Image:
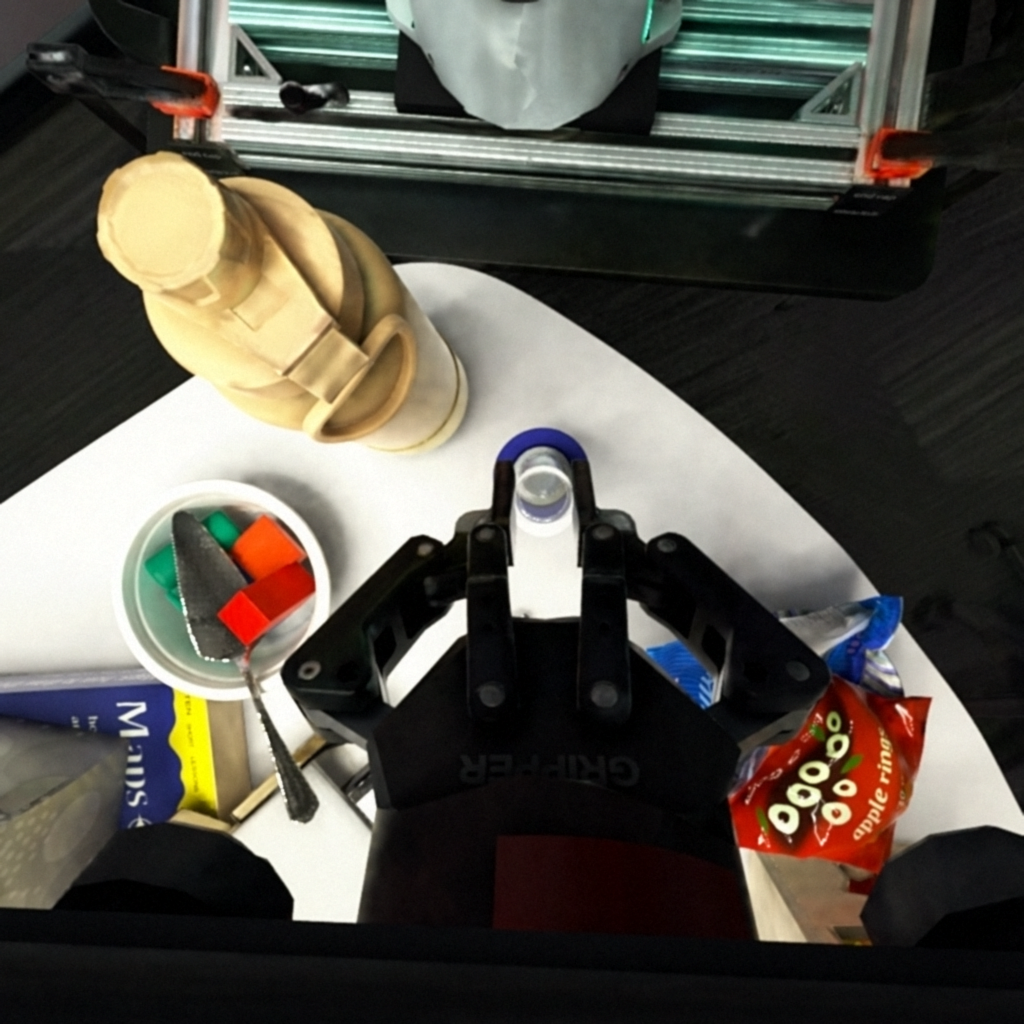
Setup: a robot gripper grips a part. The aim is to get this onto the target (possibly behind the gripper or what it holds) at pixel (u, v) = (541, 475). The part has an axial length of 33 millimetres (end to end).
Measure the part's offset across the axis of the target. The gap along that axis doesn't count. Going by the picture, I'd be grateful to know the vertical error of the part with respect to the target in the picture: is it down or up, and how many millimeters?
Down, 12 mm

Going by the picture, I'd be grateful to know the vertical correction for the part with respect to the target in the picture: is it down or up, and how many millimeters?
Up, 12 mm

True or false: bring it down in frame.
False

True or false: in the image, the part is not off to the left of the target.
True

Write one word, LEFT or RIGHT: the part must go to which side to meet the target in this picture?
LEFT

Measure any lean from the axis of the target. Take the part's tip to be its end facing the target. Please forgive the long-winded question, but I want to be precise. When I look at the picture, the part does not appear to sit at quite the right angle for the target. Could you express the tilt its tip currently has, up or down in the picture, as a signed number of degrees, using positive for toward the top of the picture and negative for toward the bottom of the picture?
-8.4°

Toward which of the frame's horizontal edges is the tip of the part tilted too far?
Toward the bottom edge

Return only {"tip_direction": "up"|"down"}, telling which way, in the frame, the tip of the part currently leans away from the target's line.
{"tip_direction": "down"}
